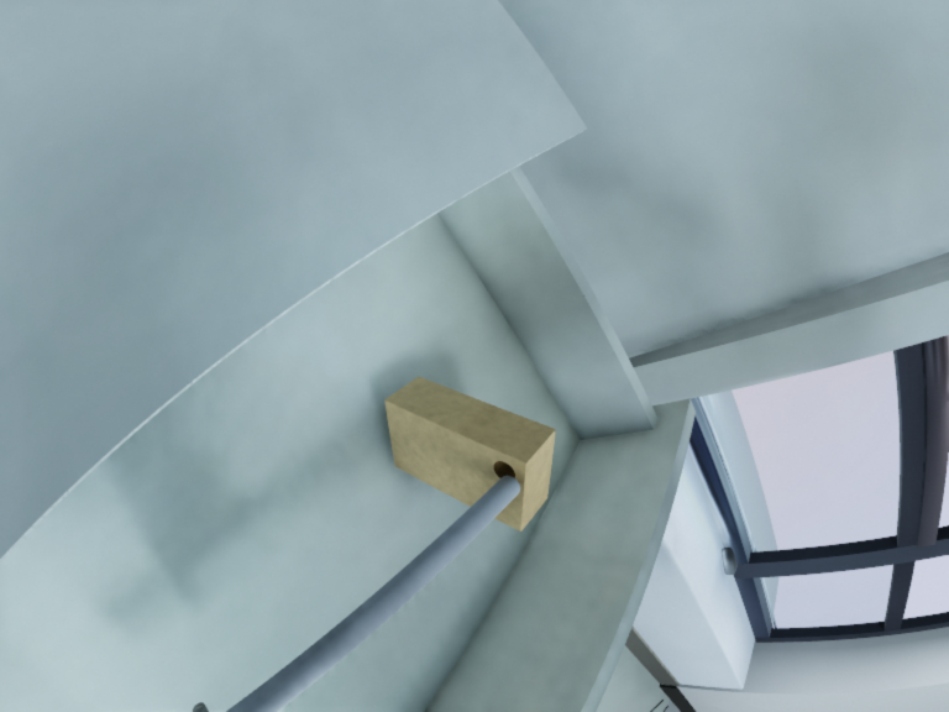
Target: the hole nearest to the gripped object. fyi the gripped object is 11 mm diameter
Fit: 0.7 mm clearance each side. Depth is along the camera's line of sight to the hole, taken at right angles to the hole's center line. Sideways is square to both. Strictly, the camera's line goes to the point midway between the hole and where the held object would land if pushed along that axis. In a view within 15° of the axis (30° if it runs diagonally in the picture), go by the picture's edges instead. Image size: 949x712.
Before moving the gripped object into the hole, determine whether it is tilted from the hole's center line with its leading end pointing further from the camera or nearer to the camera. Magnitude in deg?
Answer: 4° nearer
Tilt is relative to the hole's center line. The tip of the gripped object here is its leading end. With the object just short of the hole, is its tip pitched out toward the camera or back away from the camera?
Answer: Out toward the camera
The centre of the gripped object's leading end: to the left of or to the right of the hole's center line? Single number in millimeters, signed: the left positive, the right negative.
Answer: -6.6
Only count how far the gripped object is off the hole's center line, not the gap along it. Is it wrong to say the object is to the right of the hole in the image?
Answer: No
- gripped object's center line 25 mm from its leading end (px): [479, 515]
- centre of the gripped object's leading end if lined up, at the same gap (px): [502, 473]
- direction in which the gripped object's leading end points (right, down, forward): [0.63, -0.42, 0.65]
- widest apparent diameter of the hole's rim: 26 px
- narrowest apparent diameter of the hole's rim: 16 px
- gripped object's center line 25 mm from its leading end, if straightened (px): [483, 515]
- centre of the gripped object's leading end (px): [512, 483]
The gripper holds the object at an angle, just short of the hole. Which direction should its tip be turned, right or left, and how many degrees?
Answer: Left, 3 degrees
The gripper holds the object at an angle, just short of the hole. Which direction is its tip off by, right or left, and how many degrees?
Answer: Right, 3 degrees
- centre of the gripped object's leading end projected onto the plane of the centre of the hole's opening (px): [514, 480]
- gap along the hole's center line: 1.7 mm
